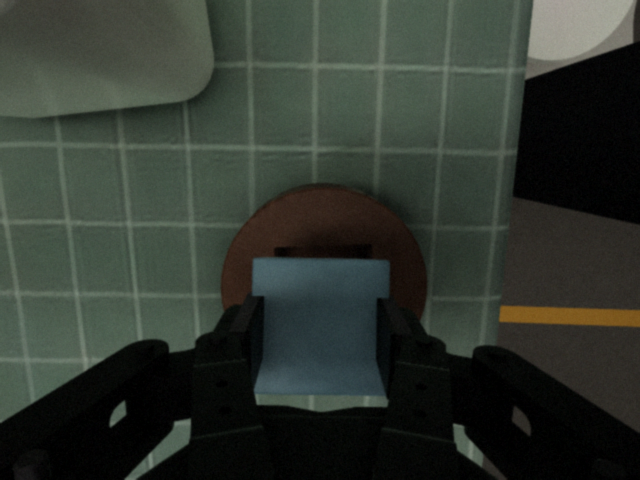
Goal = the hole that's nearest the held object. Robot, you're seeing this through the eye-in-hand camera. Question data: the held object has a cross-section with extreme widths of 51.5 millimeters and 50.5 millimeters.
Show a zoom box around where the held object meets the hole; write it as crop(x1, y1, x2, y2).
crop(210, 200, 430, 420)
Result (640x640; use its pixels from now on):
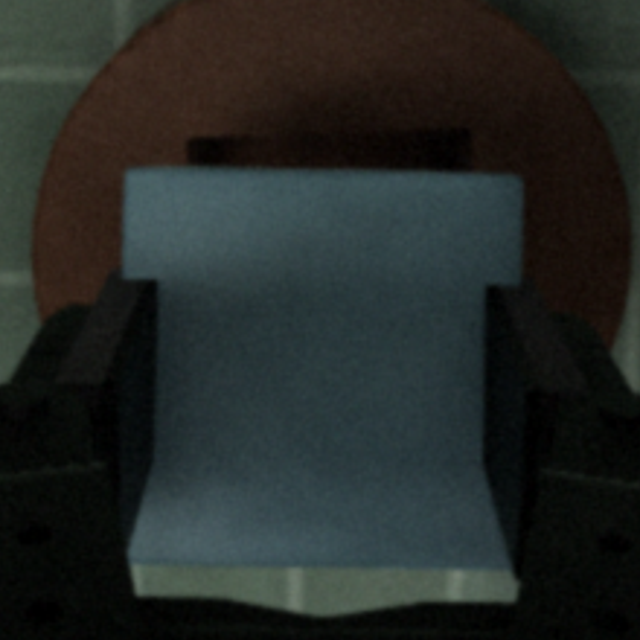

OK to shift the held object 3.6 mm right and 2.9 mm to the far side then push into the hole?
Not yet. Swing the held object's rear end 15° to the far side, pivoting on its leading end. Turn it 3° counterclockwise, as seen from its rear end. Then make that move, and push it straight in.
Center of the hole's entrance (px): [333, 266]
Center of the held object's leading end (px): [317, 316]
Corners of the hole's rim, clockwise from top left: [185, 137], [472, 127], [472, 388], [200, 398]
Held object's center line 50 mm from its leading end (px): [320, 367]
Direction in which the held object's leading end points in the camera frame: [-0.01, 0.04, 1.00]
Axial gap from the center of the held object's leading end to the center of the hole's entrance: 32.7 mm
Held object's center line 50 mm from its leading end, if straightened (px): [324, 463]
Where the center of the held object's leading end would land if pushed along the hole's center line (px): [314, 253]
